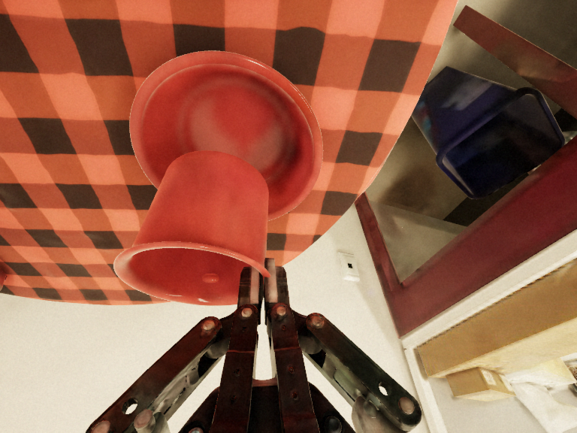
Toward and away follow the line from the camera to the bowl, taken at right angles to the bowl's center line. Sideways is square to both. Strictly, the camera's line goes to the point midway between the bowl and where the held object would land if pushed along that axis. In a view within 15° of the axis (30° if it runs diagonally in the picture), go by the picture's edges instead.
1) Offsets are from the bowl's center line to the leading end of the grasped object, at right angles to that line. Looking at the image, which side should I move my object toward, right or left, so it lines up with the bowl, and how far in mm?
Right, 2.5 mm
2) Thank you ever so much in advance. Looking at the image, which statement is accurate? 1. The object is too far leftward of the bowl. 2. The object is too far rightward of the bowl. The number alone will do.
1
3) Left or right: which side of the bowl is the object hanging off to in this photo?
left
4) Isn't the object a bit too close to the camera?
No
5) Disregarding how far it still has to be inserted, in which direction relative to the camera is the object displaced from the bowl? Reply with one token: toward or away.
away
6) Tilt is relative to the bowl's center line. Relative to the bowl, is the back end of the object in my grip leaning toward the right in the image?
Yes
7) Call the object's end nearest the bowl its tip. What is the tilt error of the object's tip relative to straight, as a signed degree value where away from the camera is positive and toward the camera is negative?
-9°
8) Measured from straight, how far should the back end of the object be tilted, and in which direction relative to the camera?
9°, toward the camera
